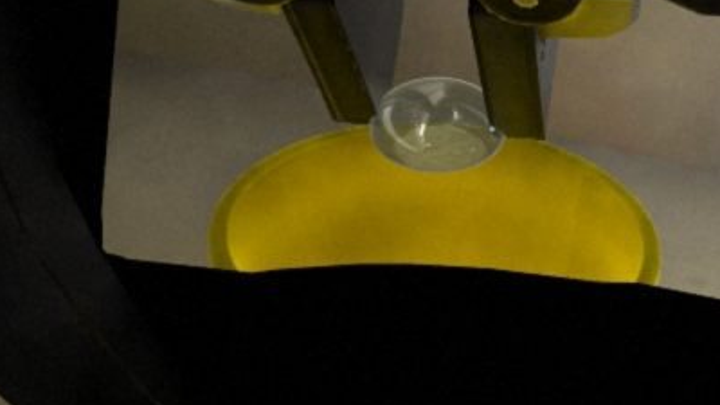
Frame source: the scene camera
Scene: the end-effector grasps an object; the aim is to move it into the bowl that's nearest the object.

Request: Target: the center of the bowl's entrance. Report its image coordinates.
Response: x=439, y=227

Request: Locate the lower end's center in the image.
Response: x=437, y=148

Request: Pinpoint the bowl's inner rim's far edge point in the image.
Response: x=444, y=128

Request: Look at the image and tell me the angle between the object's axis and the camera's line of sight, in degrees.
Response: 62 degrees

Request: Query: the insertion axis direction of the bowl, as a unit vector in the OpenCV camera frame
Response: [-0.09, 0.81, 0.58]

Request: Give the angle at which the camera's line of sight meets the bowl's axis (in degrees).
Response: 58 degrees

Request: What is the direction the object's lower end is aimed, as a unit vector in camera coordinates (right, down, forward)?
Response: [-0.04, 0.82, 0.57]

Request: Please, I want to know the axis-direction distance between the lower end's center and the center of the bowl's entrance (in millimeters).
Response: 3 mm

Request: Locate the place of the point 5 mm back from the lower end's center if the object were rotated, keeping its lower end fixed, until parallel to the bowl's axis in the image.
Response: x=439, y=116

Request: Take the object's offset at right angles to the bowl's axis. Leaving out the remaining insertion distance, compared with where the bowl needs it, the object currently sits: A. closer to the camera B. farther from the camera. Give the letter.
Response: B

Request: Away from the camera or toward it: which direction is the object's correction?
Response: Toward the camera.

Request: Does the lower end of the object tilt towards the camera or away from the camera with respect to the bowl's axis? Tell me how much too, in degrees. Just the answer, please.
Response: Towards, 1 degree

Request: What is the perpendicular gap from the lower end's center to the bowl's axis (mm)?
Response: 16 mm
